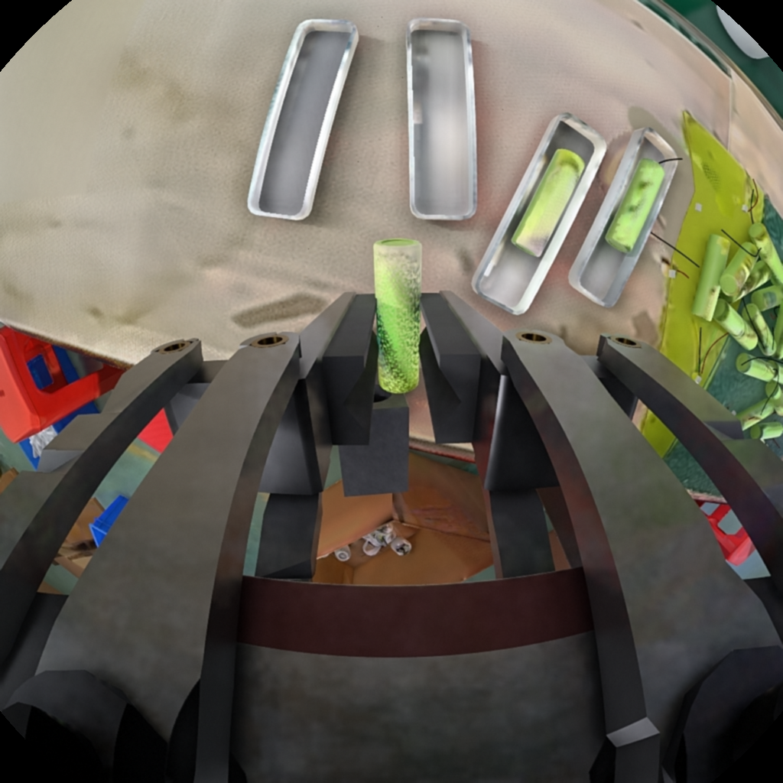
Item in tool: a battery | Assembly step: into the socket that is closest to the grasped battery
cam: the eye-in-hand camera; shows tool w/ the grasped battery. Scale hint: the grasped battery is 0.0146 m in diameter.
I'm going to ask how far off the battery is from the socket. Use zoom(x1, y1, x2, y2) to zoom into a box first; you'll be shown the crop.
zoom(290, 240, 510, 460)
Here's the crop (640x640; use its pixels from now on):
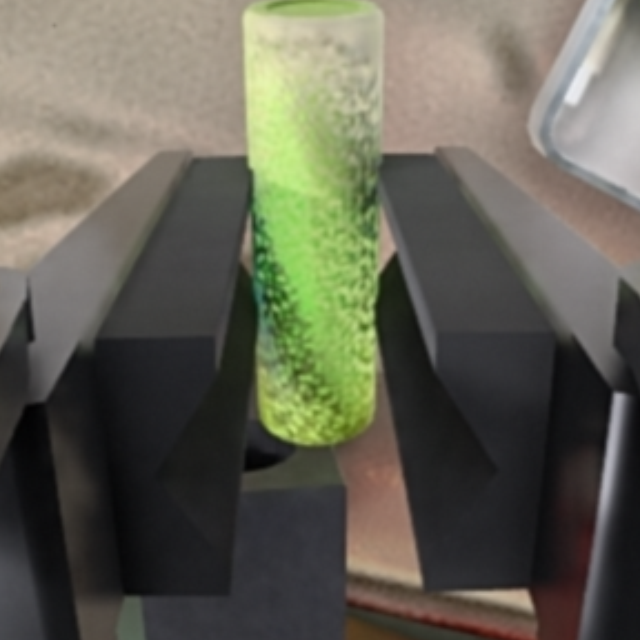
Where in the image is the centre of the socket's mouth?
x=235, y=444
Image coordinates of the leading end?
x=316, y=414
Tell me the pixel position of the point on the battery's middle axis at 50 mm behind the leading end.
x=313, y=25
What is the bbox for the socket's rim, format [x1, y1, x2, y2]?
[173, 418, 298, 473]
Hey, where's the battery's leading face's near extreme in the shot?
x=319, y=448
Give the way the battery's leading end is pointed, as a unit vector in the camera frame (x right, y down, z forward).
[0.02, 0.81, 0.58]
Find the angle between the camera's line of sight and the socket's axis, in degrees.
64°
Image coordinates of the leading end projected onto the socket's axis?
x=233, y=399
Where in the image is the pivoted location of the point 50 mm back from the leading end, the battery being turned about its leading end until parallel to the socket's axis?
x=313, y=15
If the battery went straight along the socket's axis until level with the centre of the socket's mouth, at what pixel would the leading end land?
x=317, y=461
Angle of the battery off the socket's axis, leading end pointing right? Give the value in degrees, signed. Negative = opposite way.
1
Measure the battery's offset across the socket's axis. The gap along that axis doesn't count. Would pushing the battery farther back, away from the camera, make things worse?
No
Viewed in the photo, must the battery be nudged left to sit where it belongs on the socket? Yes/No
Yes
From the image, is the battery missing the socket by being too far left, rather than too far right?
No
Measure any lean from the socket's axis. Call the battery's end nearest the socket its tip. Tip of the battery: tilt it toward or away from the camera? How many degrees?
Toward, 10°
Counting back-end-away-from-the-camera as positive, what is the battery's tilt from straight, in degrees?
-10 degrees
